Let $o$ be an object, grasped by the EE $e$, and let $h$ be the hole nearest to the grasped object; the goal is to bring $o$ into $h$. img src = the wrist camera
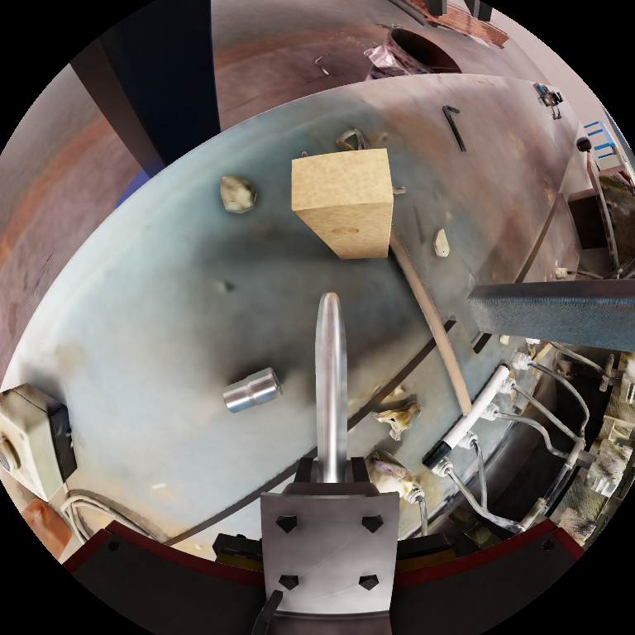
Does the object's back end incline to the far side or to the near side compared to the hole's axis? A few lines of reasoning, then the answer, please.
If it were straight, the object would be seen about 88° from end-on
It's seen about 82° from end-on
Its back end leans 88 - 82 = 6° to the near side, so its leading end points to the far side
=> near side

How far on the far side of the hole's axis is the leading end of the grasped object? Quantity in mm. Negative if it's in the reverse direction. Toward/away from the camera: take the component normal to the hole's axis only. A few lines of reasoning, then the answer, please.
Leading end at [329, 292], hole at [345, 231]
Gap along the axis ≈ 28.6 mm
Pushed straight in, it lands at [327, 233]
Its miss has a component of 1.4 px to the far side
Scale that way ≈ 0.59 px/mm
Offset = 1.4 / 0.59 = 2.4 mm
=> 2.4
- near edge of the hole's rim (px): [345, 227]
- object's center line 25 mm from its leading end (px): [330, 347]
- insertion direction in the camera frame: [-0.03, -1.00, -0.06]
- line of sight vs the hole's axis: 73 deg
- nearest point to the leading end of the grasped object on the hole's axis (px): [347, 292]
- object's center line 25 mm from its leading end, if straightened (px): [330, 346]
